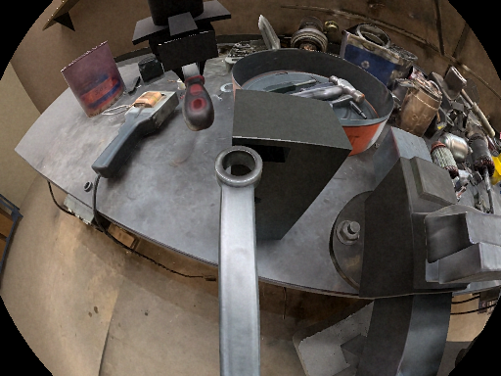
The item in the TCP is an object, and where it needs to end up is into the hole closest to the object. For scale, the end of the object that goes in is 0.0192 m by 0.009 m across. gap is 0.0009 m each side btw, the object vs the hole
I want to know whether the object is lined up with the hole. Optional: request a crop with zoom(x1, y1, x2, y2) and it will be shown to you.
zoom(100, 50, 350, 300)
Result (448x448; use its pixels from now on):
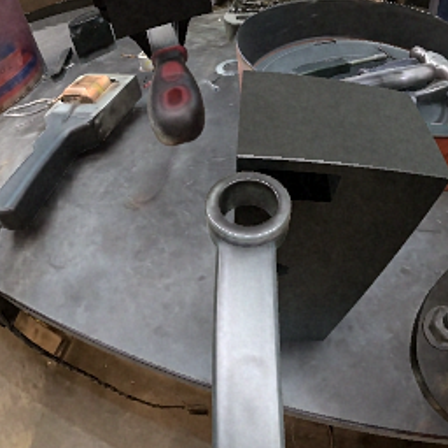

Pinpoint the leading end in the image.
(248, 183)

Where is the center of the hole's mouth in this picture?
(297, 186)

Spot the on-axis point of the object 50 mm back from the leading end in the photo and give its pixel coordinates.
(245, 397)

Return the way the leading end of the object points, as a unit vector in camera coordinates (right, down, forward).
[-0.02, -0.84, 0.54]

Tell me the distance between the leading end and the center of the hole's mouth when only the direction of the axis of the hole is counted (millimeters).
1.1 mm

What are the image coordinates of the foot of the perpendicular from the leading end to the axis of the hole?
(297, 189)

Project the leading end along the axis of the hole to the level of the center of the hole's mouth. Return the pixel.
(248, 180)

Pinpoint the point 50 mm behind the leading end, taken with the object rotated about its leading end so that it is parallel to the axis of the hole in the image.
(247, 397)

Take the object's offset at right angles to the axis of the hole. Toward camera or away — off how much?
3.2 mm toward the camera.

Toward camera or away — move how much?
3.2 mm away from the camera.

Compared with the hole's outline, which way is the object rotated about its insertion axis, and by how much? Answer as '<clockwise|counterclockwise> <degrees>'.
counterclockwise 3

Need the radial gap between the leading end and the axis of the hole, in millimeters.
12.5 mm
